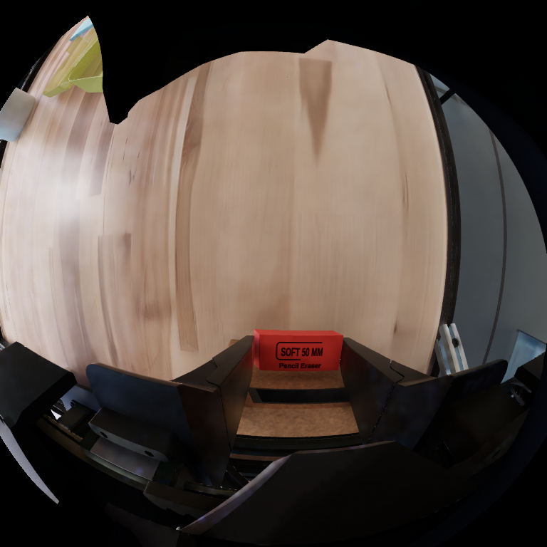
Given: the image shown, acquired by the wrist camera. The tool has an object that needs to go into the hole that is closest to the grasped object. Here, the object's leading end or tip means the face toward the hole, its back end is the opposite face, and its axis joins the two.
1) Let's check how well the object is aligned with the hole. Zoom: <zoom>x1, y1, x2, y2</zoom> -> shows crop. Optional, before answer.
<zoom>190, 260, 400, 470</zoom>
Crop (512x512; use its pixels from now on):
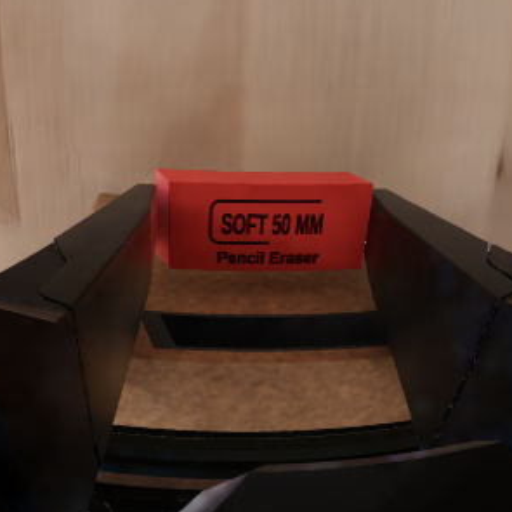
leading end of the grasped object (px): [257, 263]
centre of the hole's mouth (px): [277, 332]
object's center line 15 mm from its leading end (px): [261, 200]
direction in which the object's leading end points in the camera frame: [-0.03, 0.99, 0.13]
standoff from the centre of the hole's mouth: 8.6 mm
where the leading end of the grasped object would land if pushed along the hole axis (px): [254, 295]
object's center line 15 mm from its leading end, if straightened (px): [261, 200]
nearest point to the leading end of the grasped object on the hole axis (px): [281, 298]
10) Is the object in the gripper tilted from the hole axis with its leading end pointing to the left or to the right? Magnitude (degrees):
0°
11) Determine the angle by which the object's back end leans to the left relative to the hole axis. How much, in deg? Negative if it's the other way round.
0
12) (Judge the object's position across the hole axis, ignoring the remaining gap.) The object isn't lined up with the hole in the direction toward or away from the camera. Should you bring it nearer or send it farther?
Nearer
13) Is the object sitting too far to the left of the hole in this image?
Yes
